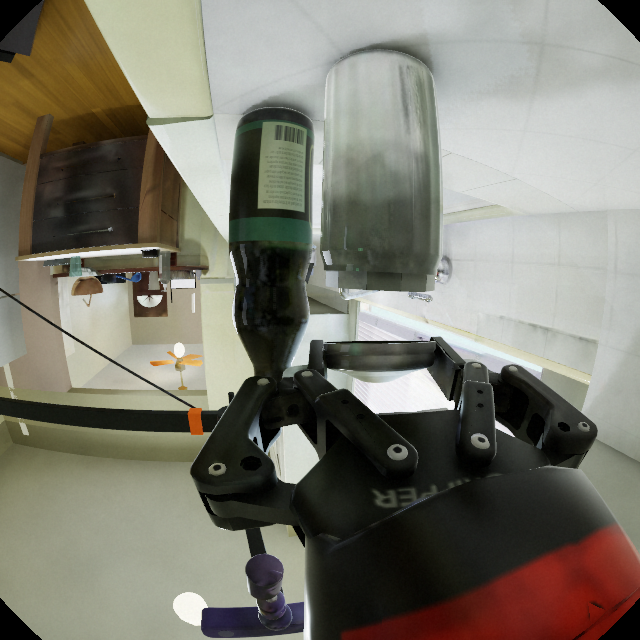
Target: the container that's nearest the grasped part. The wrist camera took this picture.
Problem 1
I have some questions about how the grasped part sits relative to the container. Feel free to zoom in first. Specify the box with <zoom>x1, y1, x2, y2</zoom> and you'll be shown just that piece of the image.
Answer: <zoom>280, 260, 470, 450</zoom>
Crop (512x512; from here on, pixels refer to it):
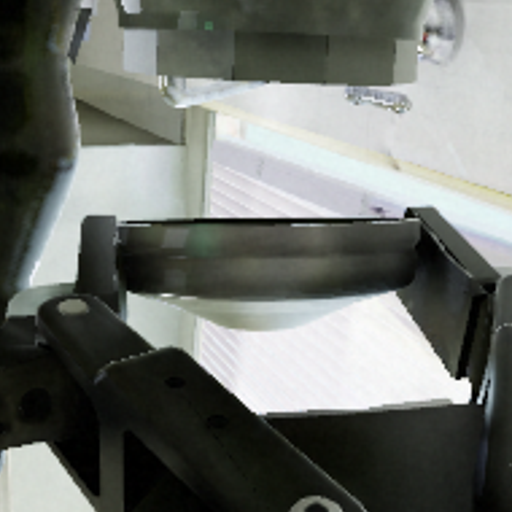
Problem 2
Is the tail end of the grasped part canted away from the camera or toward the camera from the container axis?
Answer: Toward
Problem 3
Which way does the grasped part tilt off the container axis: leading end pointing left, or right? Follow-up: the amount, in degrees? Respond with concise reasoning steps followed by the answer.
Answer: Leading end at (262,220)
20 mm back along its center line: (262,312)
If it were straight, that would be at (255,307)
The difference has a component of 7.4 px right
At about 4.53 px/mm, that's 7.4 / 4.53 = 1.6 mm
Its tail end leans asin(1.6 / 20) = 5° that way, so its leading end points left
Answer: Left, 5 degrees
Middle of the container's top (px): (268,75)
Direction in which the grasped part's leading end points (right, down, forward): [-0.01, -1.00, 0.05]
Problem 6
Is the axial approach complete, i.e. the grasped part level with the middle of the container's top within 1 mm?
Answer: No
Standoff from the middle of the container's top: 31.3 mm
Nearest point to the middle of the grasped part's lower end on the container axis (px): (259,220)
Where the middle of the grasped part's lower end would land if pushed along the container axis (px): (271,75)
